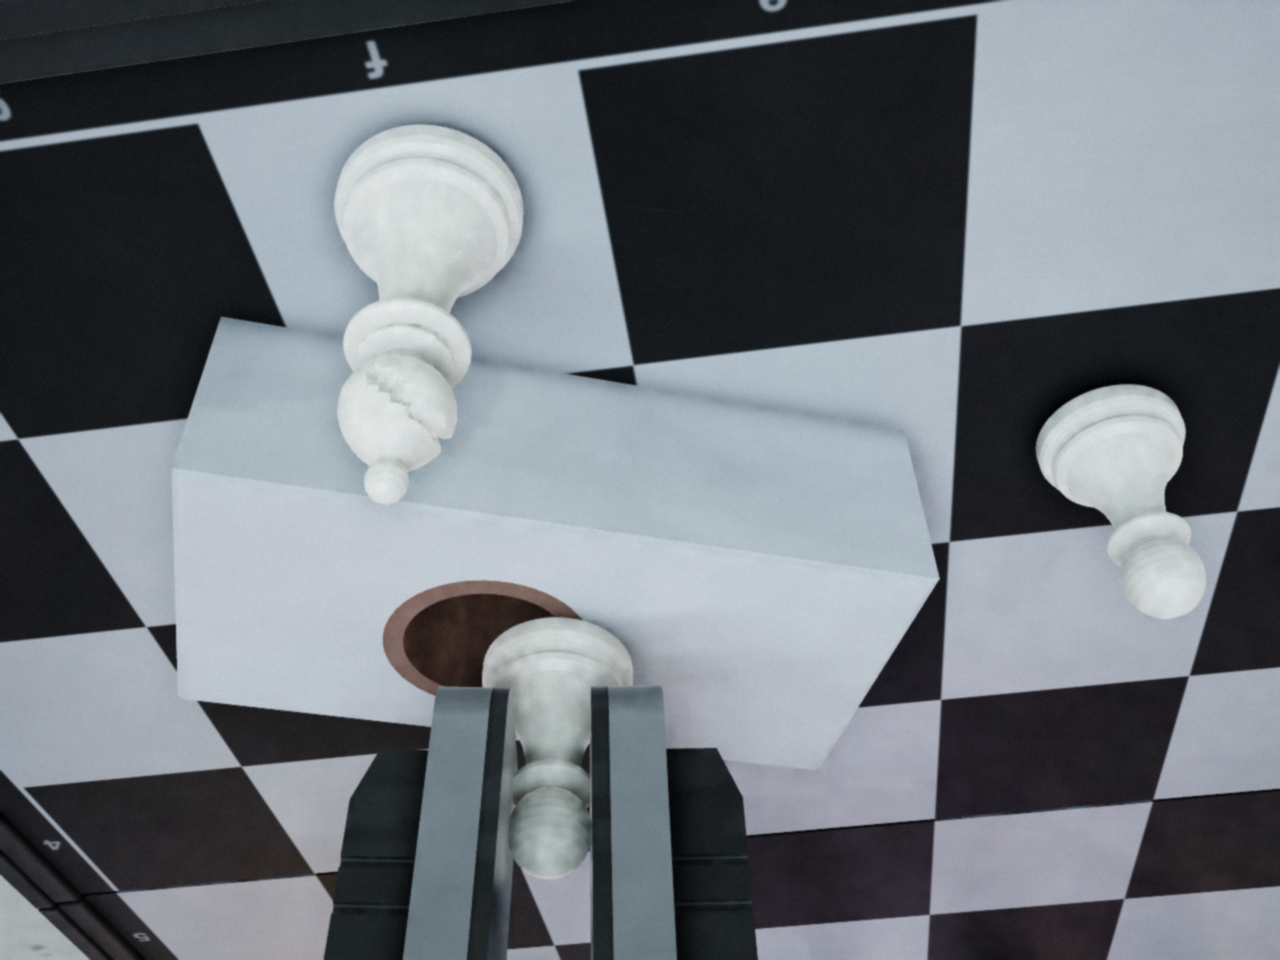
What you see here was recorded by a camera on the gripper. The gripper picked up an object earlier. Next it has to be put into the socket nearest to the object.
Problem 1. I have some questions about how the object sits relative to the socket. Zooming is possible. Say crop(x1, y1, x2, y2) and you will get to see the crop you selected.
crop(230, 400, 790, 960)
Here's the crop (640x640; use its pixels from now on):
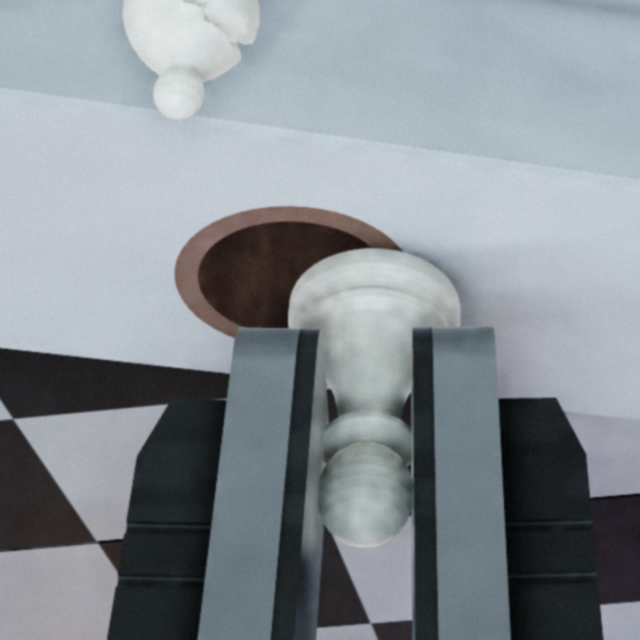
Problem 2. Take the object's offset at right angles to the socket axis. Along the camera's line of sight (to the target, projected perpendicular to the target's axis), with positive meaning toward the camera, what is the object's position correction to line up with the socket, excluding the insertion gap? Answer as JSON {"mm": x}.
{"mm": 1.8}
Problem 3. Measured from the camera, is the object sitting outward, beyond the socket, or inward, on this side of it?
Outward
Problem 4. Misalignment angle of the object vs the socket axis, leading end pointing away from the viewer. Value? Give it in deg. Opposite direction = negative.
7
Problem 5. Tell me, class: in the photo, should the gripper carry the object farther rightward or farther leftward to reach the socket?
It should carry it farther leftward.
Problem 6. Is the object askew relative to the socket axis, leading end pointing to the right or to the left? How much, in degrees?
1 degree right
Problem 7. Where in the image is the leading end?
[375, 302]
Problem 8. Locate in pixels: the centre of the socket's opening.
[294, 282]
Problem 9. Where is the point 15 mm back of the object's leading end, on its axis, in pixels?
[368, 430]
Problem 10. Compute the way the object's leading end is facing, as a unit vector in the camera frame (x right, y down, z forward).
[-0.01, -0.63, 0.77]
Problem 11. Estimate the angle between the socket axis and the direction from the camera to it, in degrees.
53
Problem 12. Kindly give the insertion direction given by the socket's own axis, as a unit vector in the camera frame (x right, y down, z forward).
[-0.02, -0.72, 0.70]
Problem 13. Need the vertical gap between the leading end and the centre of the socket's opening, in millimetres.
0.8
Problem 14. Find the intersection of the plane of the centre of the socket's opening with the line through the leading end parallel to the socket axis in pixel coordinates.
[375, 296]
